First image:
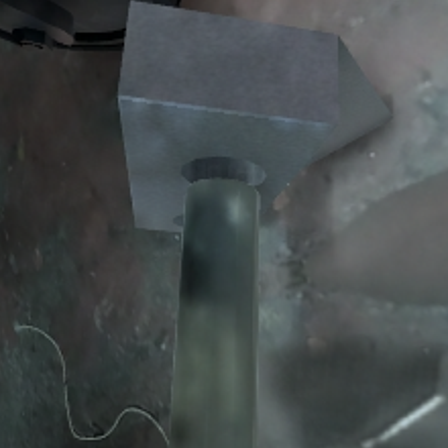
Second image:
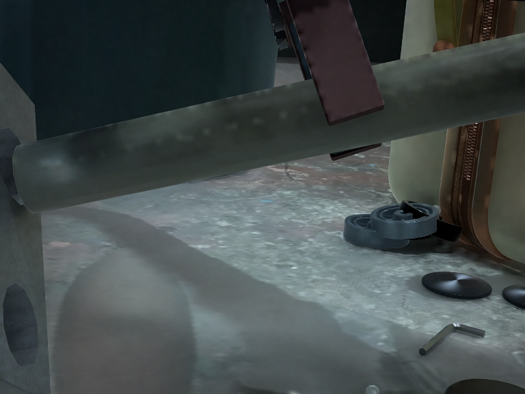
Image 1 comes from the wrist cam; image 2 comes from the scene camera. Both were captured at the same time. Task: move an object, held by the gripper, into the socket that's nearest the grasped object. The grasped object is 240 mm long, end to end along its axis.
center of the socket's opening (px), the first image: [223, 174]
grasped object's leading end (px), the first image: [222, 190]
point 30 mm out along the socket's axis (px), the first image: [218, 255]
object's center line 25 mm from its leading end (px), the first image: [218, 255]
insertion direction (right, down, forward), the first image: [0.06, -0.96, 0.26]
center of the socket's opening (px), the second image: [14, 166]
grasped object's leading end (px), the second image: [24, 179]
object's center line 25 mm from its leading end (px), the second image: [86, 166]
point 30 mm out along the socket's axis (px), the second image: [88, 150]
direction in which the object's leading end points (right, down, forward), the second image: [-0.98, 0.21, 0.08]
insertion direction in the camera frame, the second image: [-0.98, 0.21, 0.08]
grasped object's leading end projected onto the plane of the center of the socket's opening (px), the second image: [16, 181]
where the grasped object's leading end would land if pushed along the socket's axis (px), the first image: [222, 181]
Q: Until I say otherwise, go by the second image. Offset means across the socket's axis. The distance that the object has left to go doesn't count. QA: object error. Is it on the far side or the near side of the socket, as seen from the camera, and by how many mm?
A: Near side, 2.4 mm
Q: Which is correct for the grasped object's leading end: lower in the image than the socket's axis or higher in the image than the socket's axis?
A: lower
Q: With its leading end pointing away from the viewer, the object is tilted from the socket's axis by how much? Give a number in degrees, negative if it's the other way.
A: 0
